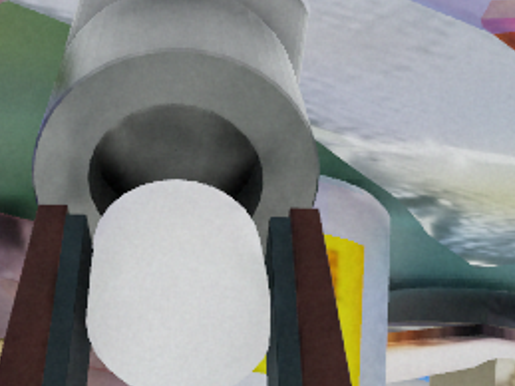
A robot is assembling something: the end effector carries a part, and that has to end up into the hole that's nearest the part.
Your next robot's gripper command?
Move the part 6.8 mm to the near side. Then guide it straight in.

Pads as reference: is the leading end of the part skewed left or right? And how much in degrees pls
1° left

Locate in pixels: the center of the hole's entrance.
[175, 182]

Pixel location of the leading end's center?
[176, 252]

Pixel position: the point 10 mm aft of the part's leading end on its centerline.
[175, 290]

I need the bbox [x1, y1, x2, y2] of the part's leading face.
[93, 180, 260, 319]

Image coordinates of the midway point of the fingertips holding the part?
[179, 253]

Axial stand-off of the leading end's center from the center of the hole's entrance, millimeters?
11.2 mm

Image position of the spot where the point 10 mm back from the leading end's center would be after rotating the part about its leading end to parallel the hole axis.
[176, 291]

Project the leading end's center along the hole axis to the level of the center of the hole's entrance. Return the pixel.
[176, 214]

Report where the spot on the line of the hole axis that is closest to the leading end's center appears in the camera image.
[175, 218]
